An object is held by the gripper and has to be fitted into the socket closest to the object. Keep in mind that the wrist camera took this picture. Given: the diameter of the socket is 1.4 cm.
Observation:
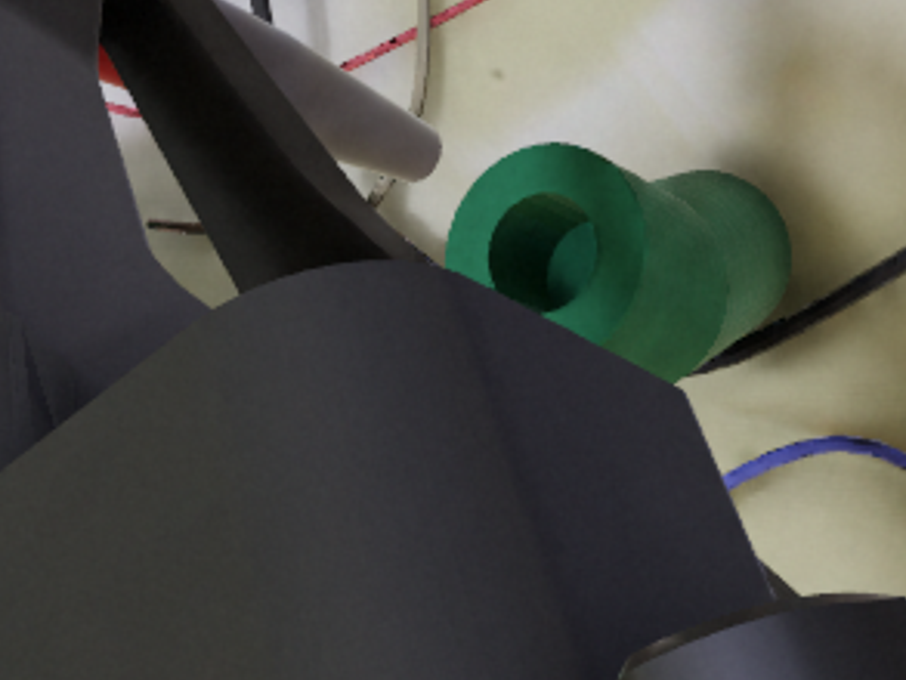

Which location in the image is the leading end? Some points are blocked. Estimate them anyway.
(418, 153)
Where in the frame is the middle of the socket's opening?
(541, 252)
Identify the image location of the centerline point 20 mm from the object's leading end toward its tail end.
(293, 97)
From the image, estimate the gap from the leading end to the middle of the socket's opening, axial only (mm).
35.1 mm
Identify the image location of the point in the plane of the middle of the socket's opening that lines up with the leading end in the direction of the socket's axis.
(572, 225)
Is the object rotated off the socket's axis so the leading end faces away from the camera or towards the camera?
towards
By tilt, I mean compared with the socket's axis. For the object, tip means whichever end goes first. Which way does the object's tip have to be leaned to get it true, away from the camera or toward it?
Away
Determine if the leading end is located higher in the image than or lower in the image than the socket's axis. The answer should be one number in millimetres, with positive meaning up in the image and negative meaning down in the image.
4.3
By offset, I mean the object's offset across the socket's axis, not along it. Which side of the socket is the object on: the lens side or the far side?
the lens side
